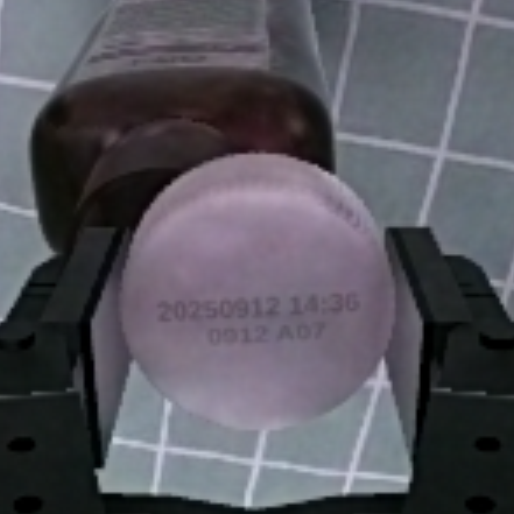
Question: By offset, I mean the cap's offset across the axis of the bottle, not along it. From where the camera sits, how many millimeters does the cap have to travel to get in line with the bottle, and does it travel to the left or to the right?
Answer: 15.5 mm, to the left

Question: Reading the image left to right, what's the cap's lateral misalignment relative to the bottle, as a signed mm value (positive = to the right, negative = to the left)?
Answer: +15.5 mm

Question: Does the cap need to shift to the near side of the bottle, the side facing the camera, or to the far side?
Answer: far

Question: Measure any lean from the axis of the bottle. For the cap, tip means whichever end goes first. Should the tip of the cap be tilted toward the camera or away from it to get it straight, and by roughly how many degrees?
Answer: Toward the camera, 6°

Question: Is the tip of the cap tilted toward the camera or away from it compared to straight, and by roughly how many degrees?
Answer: Away from the camera, 6°

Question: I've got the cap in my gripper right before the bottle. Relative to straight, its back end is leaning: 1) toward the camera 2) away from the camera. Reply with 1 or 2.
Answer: 1
